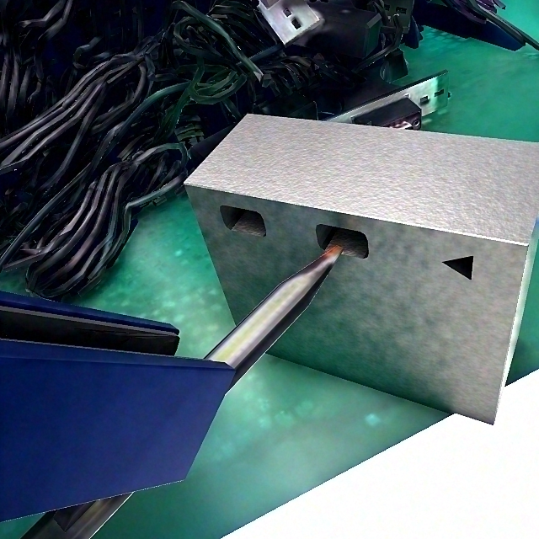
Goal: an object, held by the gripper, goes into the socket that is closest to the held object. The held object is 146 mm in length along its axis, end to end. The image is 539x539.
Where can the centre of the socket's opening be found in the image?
(341, 241)

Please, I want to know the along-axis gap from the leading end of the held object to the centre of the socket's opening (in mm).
2 mm

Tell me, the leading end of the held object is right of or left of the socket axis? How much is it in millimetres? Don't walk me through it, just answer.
Right, 1 mm

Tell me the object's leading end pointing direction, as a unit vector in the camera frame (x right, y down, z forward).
[0.65, -0.63, 0.43]

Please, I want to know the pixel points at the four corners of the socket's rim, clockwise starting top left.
(314, 222), (367, 232), (369, 260), (318, 249)

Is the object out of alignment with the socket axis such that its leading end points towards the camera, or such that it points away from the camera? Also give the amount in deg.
Towards, 7°

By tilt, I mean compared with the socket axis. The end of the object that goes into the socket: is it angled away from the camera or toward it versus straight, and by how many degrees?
Toward the camera, 7°

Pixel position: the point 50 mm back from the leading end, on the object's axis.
(215, 374)

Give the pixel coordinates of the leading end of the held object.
(340, 247)
